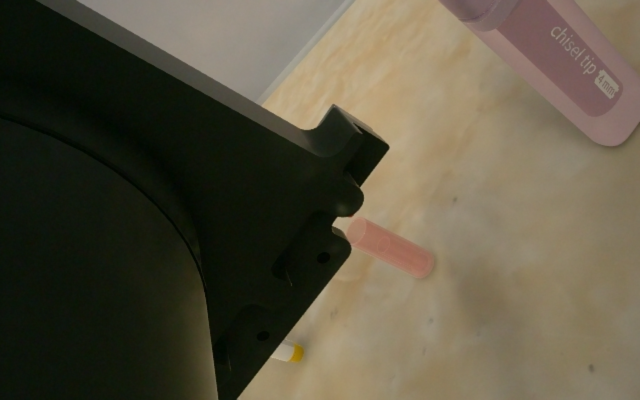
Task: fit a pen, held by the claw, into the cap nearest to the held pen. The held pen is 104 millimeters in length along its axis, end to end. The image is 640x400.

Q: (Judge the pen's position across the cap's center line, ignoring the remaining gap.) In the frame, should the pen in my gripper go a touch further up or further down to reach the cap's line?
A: down

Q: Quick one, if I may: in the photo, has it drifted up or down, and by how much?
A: Up, 5.1 mm

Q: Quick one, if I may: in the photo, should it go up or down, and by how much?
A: Down, 5.1 mm

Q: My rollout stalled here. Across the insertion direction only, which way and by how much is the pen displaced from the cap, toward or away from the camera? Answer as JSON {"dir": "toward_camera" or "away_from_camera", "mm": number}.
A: {"dir": "away_from_camera", "mm": 1.4}

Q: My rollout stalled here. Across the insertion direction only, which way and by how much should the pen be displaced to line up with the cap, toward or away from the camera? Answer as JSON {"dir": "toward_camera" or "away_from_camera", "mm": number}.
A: {"dir": "toward_camera", "mm": 1.4}

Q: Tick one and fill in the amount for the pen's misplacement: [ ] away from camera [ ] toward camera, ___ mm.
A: Away from camera, 1.4 mm
